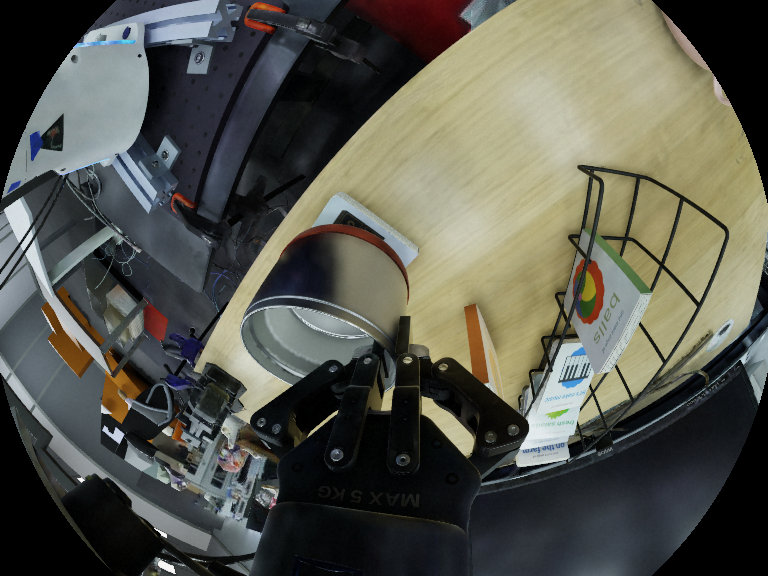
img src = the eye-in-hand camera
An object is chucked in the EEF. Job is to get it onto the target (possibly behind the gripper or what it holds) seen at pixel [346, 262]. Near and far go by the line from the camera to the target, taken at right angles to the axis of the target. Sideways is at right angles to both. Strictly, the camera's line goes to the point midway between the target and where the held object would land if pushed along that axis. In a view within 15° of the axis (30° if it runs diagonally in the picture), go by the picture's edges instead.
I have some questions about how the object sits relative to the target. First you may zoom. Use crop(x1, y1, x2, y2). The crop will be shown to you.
crop(200, 120, 450, 370)
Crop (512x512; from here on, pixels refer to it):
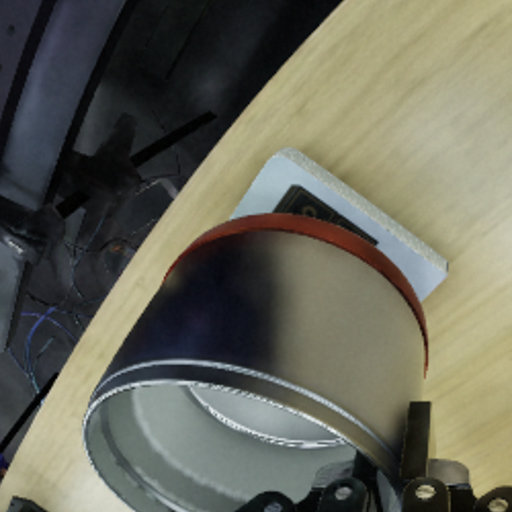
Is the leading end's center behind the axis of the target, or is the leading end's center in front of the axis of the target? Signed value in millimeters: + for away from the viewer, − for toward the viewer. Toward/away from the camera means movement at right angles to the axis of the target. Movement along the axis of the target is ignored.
+4
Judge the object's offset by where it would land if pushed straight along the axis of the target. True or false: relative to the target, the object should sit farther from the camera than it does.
False
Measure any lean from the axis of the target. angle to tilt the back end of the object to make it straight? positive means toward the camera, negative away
+6°
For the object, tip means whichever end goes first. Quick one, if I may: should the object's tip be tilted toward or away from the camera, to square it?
Away
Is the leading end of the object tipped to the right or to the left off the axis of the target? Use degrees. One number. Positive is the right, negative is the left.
-3
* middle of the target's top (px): (299, 290)
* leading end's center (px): (294, 326)
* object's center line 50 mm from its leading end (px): (263, 416)
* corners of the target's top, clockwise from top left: (275, 147), (449, 275), (321, 402), (175, 306)
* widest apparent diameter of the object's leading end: 260 px
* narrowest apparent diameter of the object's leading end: 191 px
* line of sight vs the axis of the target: 35 degrees
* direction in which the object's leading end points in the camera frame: [0.13, -0.68, 0.72]
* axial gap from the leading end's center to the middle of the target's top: 20 mm
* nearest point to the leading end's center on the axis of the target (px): (288, 314)
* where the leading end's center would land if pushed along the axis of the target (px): (305, 302)
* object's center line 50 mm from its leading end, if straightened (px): (259, 404)
